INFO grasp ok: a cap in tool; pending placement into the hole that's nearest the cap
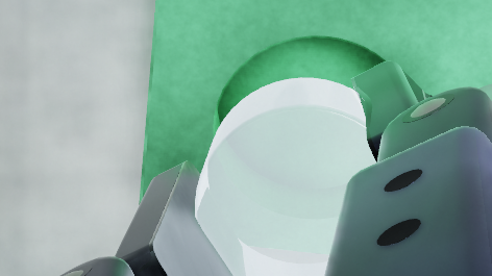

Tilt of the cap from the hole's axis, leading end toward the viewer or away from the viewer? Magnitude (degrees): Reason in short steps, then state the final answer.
If it were straight, the cap would be seen about 28° from end-on
It's seen about 17° from end-on
Its rear end leans 28 - 17 = 11° toward the viewer, so its leading end points away from the viewer
Answer: 11° away

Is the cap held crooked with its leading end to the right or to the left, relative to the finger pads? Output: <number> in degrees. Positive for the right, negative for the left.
0

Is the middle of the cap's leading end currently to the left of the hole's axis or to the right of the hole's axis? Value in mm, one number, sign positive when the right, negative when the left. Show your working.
Leading end at (305, 173), hole at (315, 131)
Gap along the axis ≈ 14.6 mm
Pushed straight in, it lands at (304, 131)
Its miss has a component of 11.8 px to the left
Scale that way ≈ 6.05 px/mm
Offset = 11.8 / 6.05 = 2.0 mm
Answer: -2.0

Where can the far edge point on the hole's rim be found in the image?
(320, 219)

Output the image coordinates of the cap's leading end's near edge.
(300, 77)

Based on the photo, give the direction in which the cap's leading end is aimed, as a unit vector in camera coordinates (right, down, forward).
[-0.06, -0.28, 0.96]

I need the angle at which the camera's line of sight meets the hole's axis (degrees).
26

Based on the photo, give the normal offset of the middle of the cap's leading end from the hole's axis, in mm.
2.0
